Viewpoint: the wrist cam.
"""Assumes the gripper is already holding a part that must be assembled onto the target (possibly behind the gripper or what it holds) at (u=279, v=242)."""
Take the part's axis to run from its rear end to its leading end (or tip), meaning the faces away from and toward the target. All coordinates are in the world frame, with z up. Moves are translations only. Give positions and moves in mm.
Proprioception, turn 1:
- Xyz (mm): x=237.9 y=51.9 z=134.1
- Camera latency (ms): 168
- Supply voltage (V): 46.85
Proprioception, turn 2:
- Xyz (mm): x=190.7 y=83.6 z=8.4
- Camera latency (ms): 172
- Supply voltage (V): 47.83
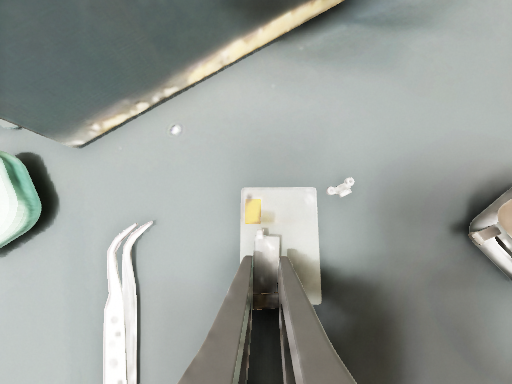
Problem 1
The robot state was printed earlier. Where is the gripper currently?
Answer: x=190.7 y=83.6 z=8.4
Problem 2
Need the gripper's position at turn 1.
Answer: x=237.9 y=51.9 z=134.1
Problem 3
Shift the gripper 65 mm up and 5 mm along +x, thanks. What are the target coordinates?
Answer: x=195.7 y=83.6 z=73.4
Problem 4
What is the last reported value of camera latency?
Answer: 172 ms
